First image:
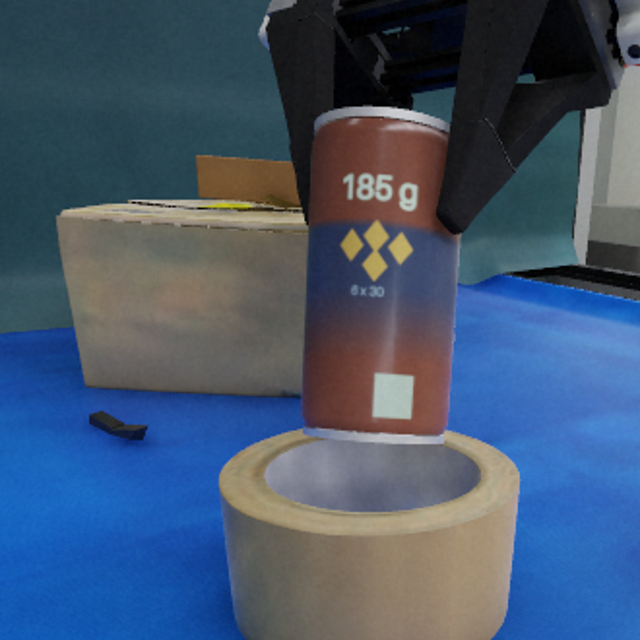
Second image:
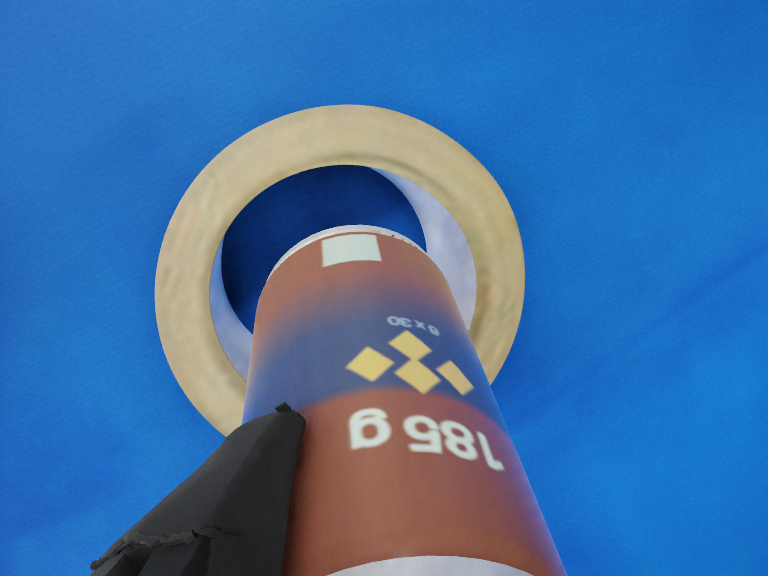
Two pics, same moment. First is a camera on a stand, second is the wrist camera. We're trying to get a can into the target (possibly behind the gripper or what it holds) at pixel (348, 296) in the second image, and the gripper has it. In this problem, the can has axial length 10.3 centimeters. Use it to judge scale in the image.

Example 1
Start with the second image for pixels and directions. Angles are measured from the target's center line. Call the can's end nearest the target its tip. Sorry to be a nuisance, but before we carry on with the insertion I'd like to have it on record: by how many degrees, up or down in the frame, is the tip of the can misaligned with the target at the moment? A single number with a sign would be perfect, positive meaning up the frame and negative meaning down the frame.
+16°
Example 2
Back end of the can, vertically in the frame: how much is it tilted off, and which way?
16°, down
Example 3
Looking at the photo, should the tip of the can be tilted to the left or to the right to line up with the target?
To the left.
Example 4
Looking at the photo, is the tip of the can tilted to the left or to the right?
To the right.
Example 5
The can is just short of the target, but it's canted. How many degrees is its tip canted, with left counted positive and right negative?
-5°
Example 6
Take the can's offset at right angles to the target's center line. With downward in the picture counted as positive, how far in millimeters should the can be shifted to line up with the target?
-1.2 mm
